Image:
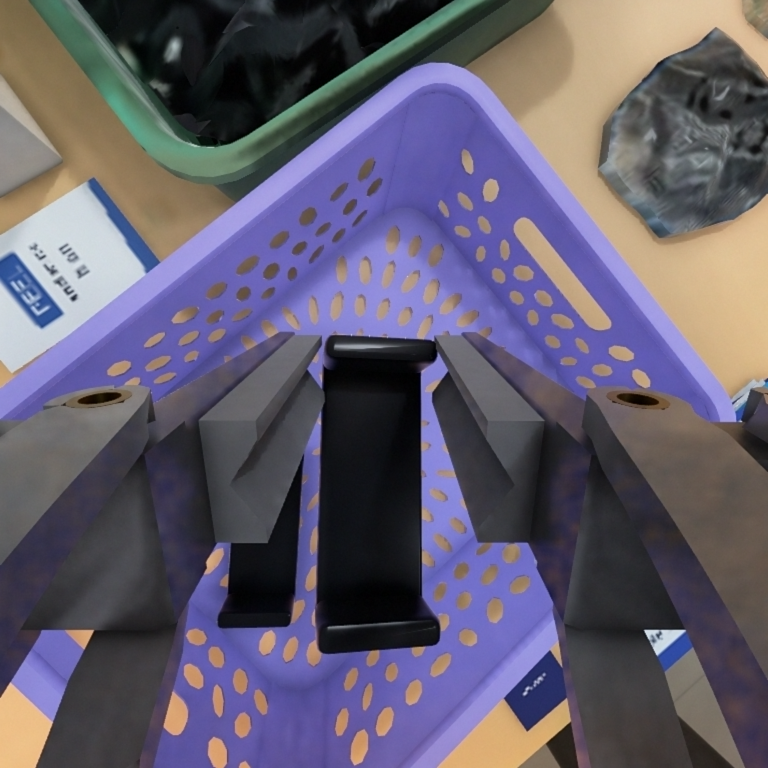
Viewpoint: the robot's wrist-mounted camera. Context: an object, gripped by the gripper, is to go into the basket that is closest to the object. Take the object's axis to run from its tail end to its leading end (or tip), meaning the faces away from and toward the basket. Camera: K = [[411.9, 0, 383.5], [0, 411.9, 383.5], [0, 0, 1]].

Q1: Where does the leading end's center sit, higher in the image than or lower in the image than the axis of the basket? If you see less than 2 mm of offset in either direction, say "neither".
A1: neither

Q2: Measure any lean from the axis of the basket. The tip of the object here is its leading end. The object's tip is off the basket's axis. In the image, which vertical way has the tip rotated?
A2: Down

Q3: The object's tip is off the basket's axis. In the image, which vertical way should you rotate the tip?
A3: Up

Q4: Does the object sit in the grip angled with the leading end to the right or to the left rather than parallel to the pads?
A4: left

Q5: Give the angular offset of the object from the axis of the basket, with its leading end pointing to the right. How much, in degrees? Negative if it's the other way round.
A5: -2.4

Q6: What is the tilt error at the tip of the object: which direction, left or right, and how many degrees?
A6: Left, 2.4°
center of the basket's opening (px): [366, 468]
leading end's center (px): [369, 478]
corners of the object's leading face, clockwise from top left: [322, 350], [418, 355], [419, 612], [314, 619]
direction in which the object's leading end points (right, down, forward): [-0.18, 0.14, 0.97]
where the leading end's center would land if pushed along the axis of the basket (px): [365, 469]
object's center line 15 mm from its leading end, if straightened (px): [375, 490]
